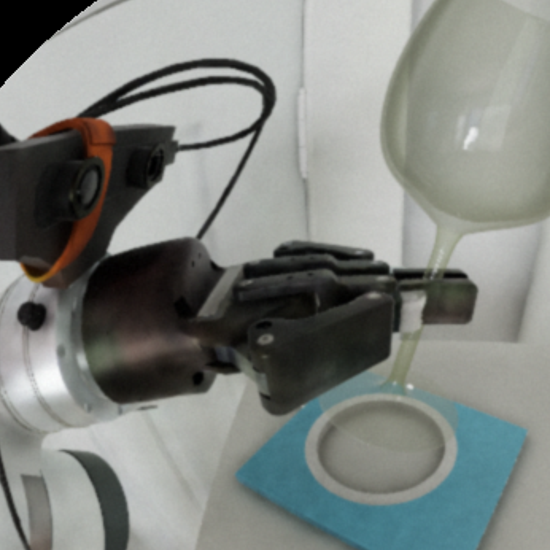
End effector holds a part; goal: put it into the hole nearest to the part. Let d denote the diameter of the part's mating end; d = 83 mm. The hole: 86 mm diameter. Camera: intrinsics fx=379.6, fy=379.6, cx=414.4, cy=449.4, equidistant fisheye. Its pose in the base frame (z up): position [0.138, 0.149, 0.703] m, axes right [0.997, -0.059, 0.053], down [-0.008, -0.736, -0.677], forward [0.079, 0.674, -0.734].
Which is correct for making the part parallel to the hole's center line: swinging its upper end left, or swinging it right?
left

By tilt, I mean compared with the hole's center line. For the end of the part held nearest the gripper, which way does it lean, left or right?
right

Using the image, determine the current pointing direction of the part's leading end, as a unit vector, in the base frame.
[-0.26, -0.03, -0.97]

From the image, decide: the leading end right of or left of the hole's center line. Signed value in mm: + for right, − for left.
+5

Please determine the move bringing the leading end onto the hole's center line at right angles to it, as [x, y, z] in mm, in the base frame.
[-5.3, 8.3, 0.0]

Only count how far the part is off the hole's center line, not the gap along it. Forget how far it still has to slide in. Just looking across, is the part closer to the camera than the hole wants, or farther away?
closer

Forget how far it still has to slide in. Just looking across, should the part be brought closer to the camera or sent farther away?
farther away

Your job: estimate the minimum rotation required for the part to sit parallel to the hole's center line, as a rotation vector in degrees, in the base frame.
[2, -15, 0]

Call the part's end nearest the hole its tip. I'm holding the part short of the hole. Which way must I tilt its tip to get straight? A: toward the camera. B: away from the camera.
B

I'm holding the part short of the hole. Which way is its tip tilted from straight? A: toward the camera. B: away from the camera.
A

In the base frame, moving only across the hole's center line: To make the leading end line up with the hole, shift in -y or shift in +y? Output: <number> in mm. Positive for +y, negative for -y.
+8

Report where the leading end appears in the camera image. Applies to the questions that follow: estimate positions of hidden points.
[389, 401]

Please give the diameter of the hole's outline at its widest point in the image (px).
128 px

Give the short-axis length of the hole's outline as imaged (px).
94 px

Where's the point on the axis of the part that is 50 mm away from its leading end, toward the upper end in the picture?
[415, 326]

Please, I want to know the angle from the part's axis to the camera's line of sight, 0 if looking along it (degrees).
54 degrees

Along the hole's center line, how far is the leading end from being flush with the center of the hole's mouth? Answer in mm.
42 mm

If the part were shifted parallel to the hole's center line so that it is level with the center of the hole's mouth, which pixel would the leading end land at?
[388, 450]
